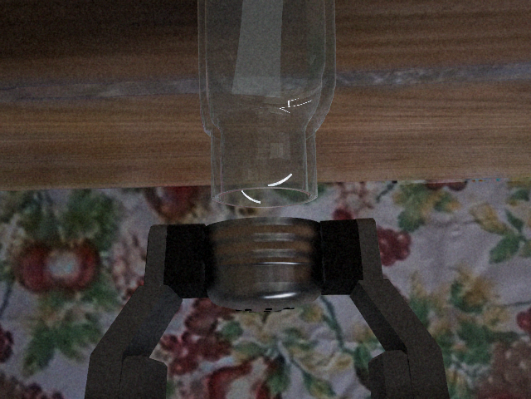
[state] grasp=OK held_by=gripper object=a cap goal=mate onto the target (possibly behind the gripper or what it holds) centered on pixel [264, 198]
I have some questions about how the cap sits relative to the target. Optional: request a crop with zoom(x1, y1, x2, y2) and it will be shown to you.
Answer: zoom(130, 120, 360, 350)
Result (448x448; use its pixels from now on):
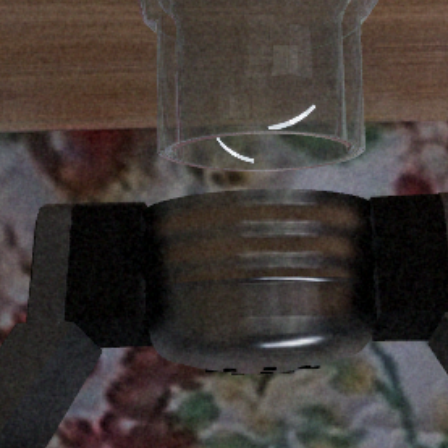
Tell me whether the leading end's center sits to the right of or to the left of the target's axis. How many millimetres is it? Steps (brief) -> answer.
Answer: Leading end at (257, 212), target at (261, 153)
Gap along the axis ≈ 8.7 mm
Pushed straight on, it lands at (256, 152)
Its miss has a component of 5.5 px to the left
Scale that way ≈ 6.89 px/mm
Offset = 5.5 / 6.89 = 0.8 mm
Final answer: left, 0.8 mm
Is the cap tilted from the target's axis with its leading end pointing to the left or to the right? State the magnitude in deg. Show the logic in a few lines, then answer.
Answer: Leading end at (257, 212)
20 mm back along its center line: (262, 355)
If it were straight, that would be at (260, 355)
The difference has a component of 2.0 px to the right
At about 7.24 px/mm, that's 2.0 / 7.24 = 0.3 mm
Its rear end leans asin(0.3 / 20) = 1° that way, so its leading end points to the left
Final answer: left, 1°
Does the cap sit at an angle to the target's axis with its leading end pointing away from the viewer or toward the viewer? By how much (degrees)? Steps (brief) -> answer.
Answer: If it were straight, the cap would be seen about 82° from end-on
It's seen about 80° from end-on
Its rear end leans 82 - 80 = 2° toward the viewer, so its leading end points away from the viewer
Final answer: away, 2°
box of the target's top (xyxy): [157, 129, 365, 171]
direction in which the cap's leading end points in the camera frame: [-0.04, -0.97, 0.24]
